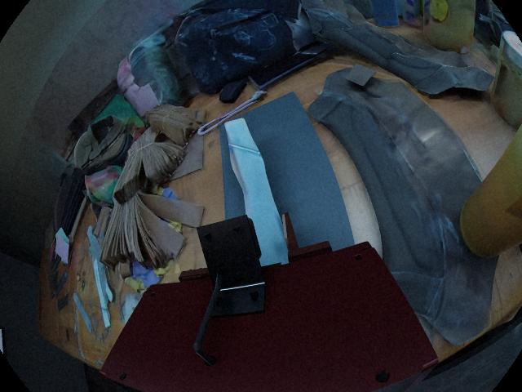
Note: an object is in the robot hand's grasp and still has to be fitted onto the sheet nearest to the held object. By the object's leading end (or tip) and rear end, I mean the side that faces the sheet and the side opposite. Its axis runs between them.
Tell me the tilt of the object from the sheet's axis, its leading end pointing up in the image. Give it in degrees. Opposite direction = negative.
10
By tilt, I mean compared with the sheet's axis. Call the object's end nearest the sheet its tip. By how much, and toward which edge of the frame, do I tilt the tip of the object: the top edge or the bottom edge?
10° toward the bottom edge
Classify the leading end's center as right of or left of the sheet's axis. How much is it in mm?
Left, 4.6 mm
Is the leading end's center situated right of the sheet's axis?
No
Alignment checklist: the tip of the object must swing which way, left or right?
right
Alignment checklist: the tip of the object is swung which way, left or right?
left
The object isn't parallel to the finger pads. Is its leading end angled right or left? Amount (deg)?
Unclear from this view: somewhere between 12° left and 34° right. I'd look again from closer, or from another side.
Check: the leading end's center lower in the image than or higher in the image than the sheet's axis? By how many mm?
Lower, 6.8 mm
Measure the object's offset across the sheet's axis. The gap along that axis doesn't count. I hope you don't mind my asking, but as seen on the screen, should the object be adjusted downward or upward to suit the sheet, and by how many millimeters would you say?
Upward, 6.8 mm
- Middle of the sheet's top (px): (274, 218)
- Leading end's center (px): (260, 216)
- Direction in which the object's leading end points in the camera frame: [0.25, 0.29, 0.92]
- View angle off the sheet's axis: 29°
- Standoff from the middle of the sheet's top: 25.2 mm
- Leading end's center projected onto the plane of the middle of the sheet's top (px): (270, 224)
